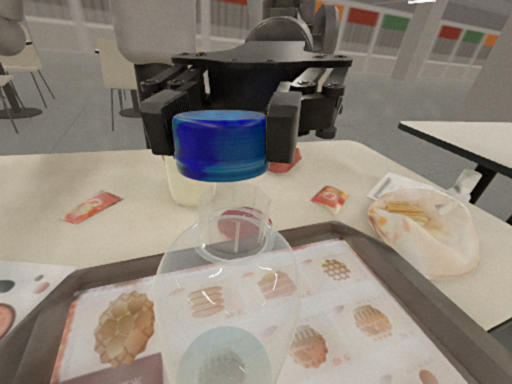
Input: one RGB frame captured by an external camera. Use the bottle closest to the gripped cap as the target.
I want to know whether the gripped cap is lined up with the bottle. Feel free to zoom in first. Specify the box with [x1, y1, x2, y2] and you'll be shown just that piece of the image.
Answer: [130, 90, 310, 270]
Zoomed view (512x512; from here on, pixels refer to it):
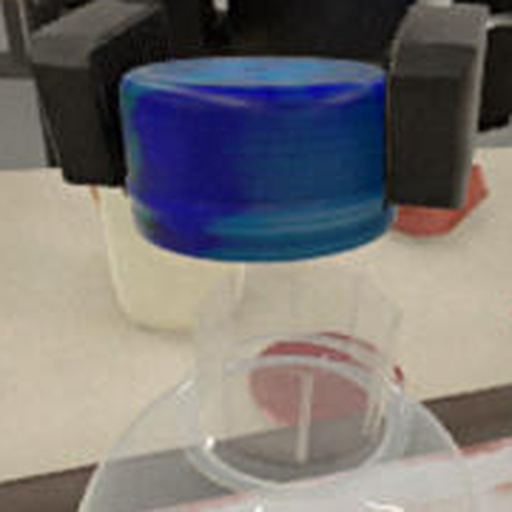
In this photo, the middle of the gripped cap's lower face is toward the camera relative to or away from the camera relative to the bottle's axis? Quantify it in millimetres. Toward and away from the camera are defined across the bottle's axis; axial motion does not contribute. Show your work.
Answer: Lower end at (268,216), bottle at (300,311)
Gap along the axis ≈ 10.6 mm
Pushed straight on, it lands at (266,289)
Its miss has a component of 20.5 px away from the camera
Scale that way ≈ 4.31 px/mm
Offset = 20.5 / 4.31 = 4.8 mm
So: away, 4.8 mm
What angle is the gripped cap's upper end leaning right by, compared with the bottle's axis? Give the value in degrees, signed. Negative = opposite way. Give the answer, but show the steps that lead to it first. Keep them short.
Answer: Lower end at (268,216)
10 mm back along its center line: (264,133)
If it were straight, that would be at (270,137)
The difference has a component of 6.5 px left
At about 8.78 px/mm, that's 6.5 / 8.78 = 0.7 mm
Its upper end leans asin(0.7 / 10) = 4° that way, so its lower end points right
So: -4
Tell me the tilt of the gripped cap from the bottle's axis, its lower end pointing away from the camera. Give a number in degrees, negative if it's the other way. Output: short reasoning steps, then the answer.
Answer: If it were straight, the gripped cap would be seen about 64° from end-on
It's seen about 72° from end-on
Its upper end leans 72 - 64 = 8° away from the camera, so its lower end points toward the camera
So: -8
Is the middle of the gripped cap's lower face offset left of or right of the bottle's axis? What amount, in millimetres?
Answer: left, 4.5 mm
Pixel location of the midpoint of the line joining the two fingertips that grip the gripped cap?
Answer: (237,136)
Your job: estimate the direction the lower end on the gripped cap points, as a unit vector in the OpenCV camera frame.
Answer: [-0.01, 0.91, 0.42]
